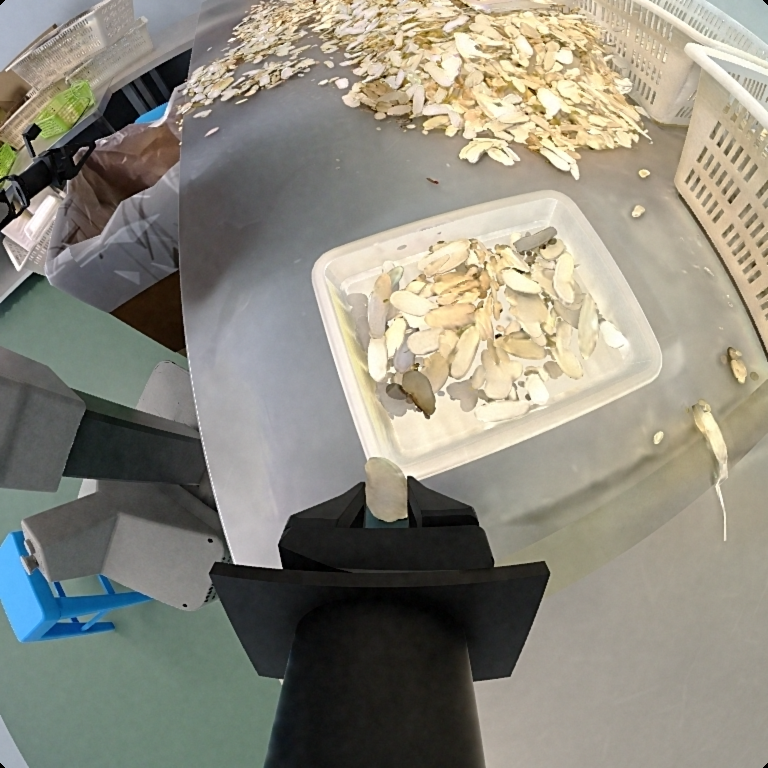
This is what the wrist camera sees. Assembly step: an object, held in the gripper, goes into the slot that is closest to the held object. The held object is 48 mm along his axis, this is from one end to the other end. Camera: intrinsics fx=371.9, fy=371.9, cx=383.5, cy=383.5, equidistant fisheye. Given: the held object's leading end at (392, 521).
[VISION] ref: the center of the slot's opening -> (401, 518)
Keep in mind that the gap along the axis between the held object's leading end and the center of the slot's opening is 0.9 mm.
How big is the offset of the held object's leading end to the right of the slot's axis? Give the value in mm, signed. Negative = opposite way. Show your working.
Leading end at (392, 521), slot at (401, 518)
Gap along the axis ≈ 0.9 mm
Pushed straight in, it lands at (392, 522)
Its miss has a component of 9.3 px to the left
Scale that way ≈ 1.72 px/mm
Offset = 9.3 / 1.72 = 5.4 mm
Answer: -5.4

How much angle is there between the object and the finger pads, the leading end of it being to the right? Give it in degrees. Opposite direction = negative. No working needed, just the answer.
7

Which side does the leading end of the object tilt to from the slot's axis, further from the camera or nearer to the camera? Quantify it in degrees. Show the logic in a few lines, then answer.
If it were straight, the object would be seen about 55° from end-on
It's seen about 44° from end-on
Its tail end leans 55 - 44 = 11° nearer to the camera, so its leading end points further from the camera
Answer: further, 11°

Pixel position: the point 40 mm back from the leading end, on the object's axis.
(381, 468)

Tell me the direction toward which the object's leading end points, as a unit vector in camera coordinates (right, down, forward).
[0.15, 0.89, 0.43]
